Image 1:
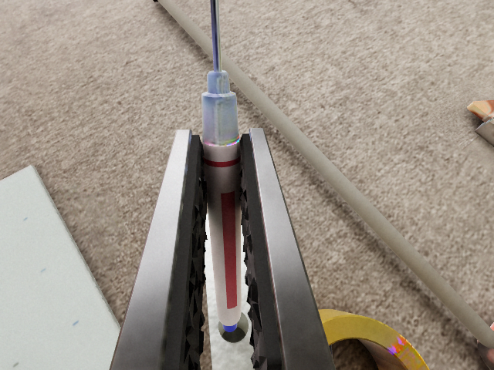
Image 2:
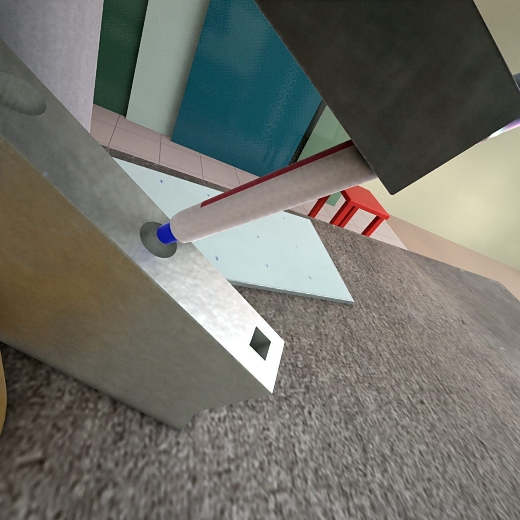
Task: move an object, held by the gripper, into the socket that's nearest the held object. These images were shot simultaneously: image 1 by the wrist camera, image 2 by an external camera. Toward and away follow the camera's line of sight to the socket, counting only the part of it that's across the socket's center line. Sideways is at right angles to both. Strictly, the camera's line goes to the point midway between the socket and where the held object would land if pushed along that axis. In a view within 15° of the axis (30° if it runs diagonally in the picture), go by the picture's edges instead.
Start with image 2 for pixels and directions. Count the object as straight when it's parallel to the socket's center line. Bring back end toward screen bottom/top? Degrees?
Toward screen top, 13.6°

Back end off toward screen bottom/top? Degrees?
Toward screen bottom, 13.6°

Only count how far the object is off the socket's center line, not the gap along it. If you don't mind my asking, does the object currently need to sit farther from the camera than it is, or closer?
closer

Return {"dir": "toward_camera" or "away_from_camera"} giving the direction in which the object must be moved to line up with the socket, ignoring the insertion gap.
{"dir": "toward_camera"}

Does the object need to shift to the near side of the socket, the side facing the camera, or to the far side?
near
